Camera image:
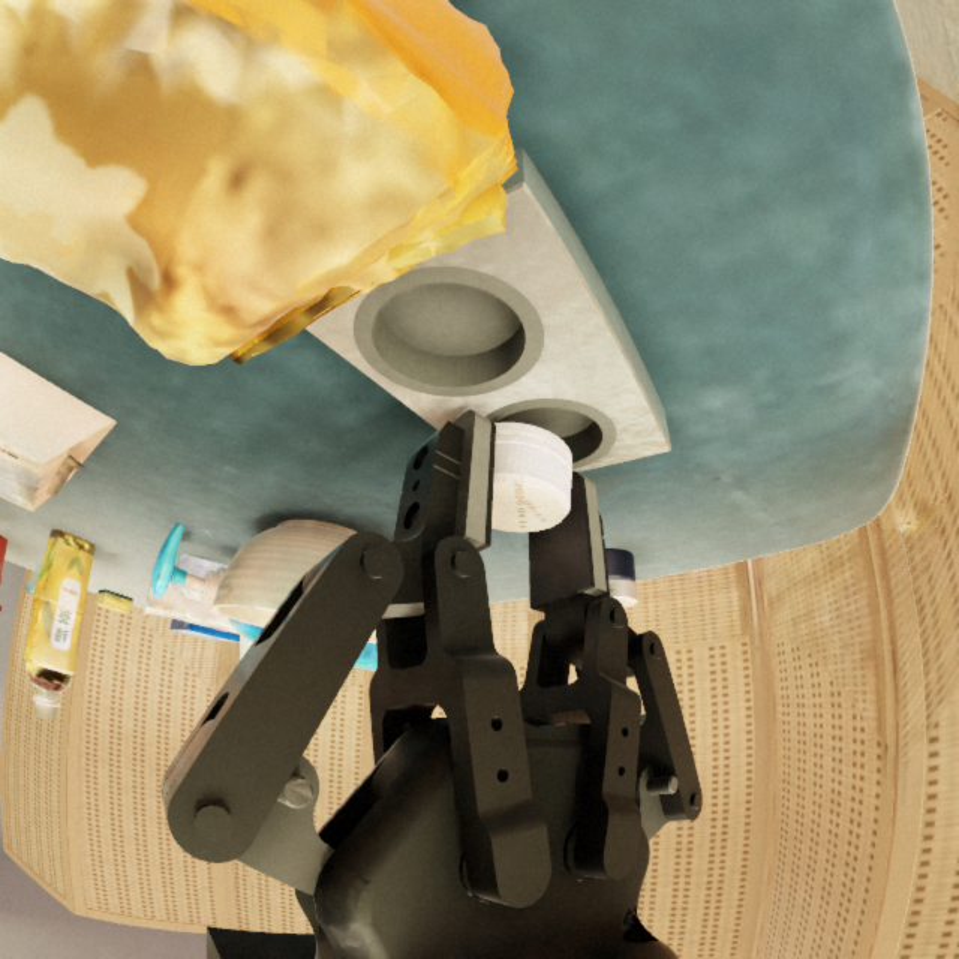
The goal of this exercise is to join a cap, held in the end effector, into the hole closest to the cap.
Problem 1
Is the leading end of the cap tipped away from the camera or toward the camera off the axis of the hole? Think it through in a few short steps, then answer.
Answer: If it were straight, the cap would be seen about 61° from end-on
It's seen about 57° from end-on
Its back end leans 61 - 57 = 4° toward the camera, so its leading end points away from the camera
Answer: Away

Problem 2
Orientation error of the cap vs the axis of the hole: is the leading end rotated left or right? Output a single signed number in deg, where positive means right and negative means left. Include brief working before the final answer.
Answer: Leading end at (514, 456)
10 mm back along its center line: (511, 486)
If it were straight, that would be at (514, 487)
The difference has a component of 3.1 px left
At about 3.61 px/mm, that's 3.1 / 3.61 = 0.9 mm
Its back end leans asin(0.9 / 10) = 5° that way, so its leading end points right
Answer: 5
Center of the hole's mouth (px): (545, 440)
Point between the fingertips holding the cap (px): (513, 479)
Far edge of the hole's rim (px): (544, 467)
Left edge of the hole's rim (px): (487, 441)
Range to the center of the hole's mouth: 13.7 cm
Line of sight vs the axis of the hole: 59°
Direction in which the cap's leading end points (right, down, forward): [0.13, -0.86, 0.49]
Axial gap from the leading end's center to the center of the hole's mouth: 5.3 mm
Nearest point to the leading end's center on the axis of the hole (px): (545, 456)
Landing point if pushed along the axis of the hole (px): (514, 440)
